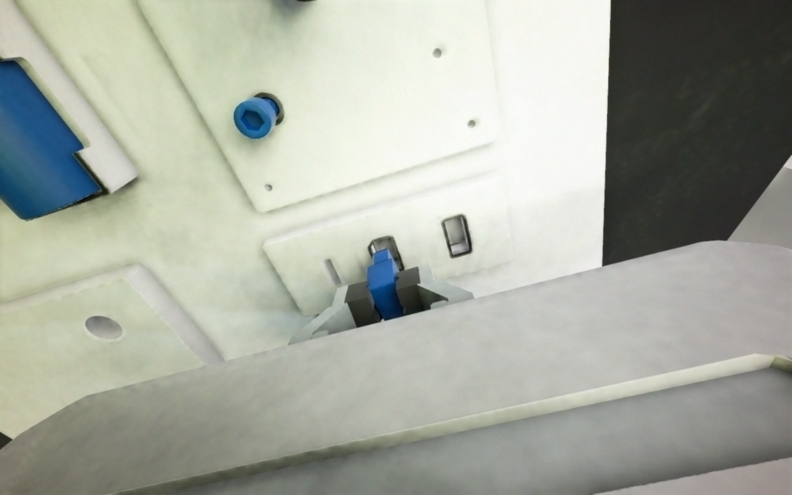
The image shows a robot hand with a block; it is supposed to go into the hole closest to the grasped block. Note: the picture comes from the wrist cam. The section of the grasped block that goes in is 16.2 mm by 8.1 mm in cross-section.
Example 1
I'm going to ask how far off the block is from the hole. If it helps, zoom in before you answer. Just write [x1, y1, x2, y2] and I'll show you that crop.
[330, 180, 460, 310]
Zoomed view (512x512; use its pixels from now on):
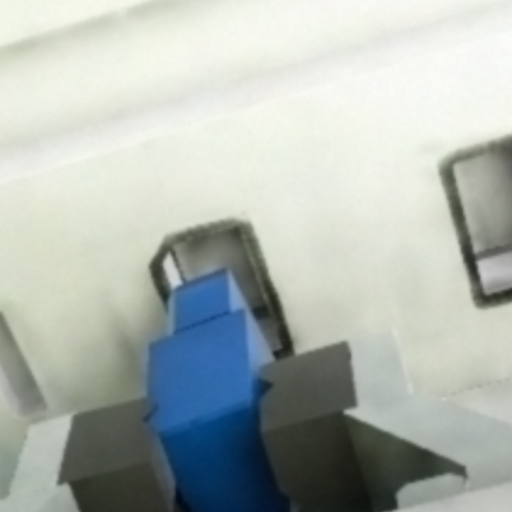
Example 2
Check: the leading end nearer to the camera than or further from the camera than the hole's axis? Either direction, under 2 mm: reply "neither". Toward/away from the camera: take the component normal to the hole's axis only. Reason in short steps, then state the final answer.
Leading end at [223, 332], hole at [221, 302]
Gap along the axis ≈ 13.5 mm
Pushed straight in, it lands at [218, 270]
Its miss has a component of 32.1 px nearer to the camera
Scale that way ≈ 6.65 px/mm
Offset = 32.1 / 6.65 = 4.8 mm
So: nearer
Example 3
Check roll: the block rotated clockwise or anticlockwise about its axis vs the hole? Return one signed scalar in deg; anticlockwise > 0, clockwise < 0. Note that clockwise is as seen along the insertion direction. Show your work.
Across its leading end, its midline runs from [191, 344] to [255, 320]
Matched to the hole, that would run from [189, 341] to [256, 323]
So it's rolled about 6° anticlockwise
So: 6
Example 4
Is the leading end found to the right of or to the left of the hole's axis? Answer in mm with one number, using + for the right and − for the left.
0.0
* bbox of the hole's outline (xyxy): [163, 228, 279, 368]
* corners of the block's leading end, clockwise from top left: [162, 291], [227, 266], [281, 371], [218, 394]
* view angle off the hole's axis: 34 degrees
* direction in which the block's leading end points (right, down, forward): [-0.05, -0.53, 0.85]
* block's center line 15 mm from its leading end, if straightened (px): [228, 412]
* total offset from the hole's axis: 4.8 mm
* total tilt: 1 degree
